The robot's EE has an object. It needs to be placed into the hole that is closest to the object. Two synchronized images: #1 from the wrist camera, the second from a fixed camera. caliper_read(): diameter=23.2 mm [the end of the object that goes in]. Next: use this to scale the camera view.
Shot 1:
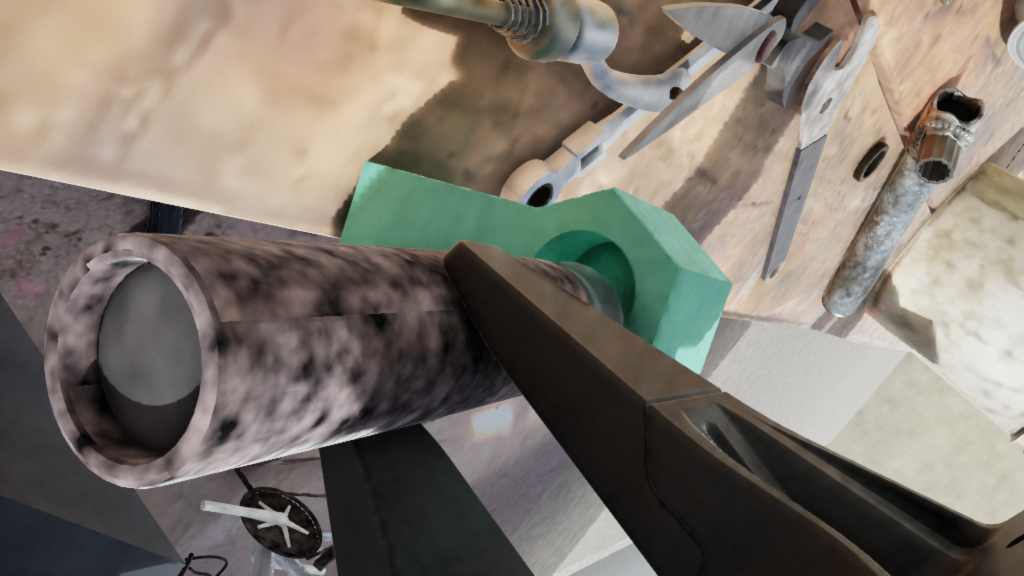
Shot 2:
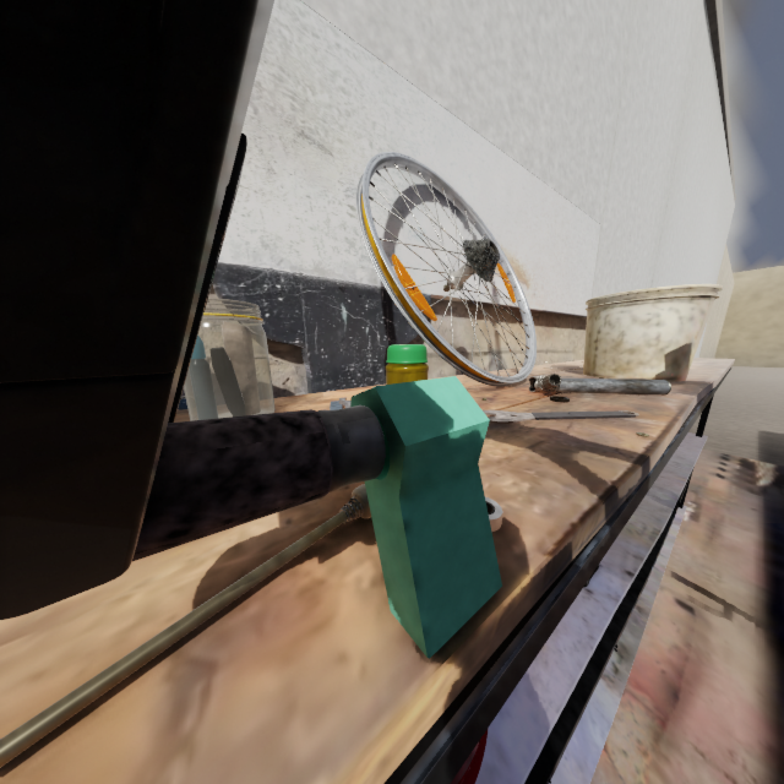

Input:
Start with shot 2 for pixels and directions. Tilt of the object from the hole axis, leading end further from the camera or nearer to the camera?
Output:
further
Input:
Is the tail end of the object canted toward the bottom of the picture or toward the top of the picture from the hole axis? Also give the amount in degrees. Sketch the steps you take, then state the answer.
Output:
Leading end at [367, 440]
30 mm back along its center line: [257, 465]
If it were straight, that would be at [258, 470]
The difference has a component of 4.7 px toward the top of the picture
At about 4.25 px/mm, that's 4.7 / 4.25 = 1.1 mm
Its tail end leans asin(1.1 / 30) = 2° that way, so its leading end points toward the bottom of the picture
So: up, 2°
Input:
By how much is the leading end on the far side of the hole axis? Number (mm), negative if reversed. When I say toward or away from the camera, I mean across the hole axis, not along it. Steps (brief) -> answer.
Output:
Shot 2: leading end at [367, 440], hole at [371, 444]
Shot 1: leading end at [569, 320], hole at [577, 289]
Let g be the gap along the axis, d the offset away from shot 2's camera, and s the offset downward in shot 2
s ≈ -1.4 mm
In shot 2 it looks 0.8 mm out along the axis: 0.91 g + 0.42 d = 0.8
In shot 1 it looks 6.0 mm across the axis (down is positive): -1.0 d - 0.04 s = 6.0
Solving: g = 3.6 mm, d = -5.9 mm
So: -5.9
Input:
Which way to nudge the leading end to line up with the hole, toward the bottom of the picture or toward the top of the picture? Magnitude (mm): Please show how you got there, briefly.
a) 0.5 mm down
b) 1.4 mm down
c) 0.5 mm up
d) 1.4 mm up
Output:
Leading end at [367, 440], hole at [371, 444]
Gap along the axis ≈ 3.6 mm
Pushed straight in, it lands at [378, 438]
Its miss has a component of 4.2 px toward the top of the picture
Scale that way ≈ 3.06 px/mm
Offset = 4.2 / 3.06 = 1.4 mm
So: b
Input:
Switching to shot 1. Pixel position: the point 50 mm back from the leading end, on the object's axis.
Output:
[425, 331]
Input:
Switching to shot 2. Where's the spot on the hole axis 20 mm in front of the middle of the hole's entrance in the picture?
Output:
[311, 460]
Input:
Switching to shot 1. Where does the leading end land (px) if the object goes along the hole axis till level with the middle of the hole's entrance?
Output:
[577, 321]
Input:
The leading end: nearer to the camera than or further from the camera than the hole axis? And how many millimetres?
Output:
nearer, 0.9 mm
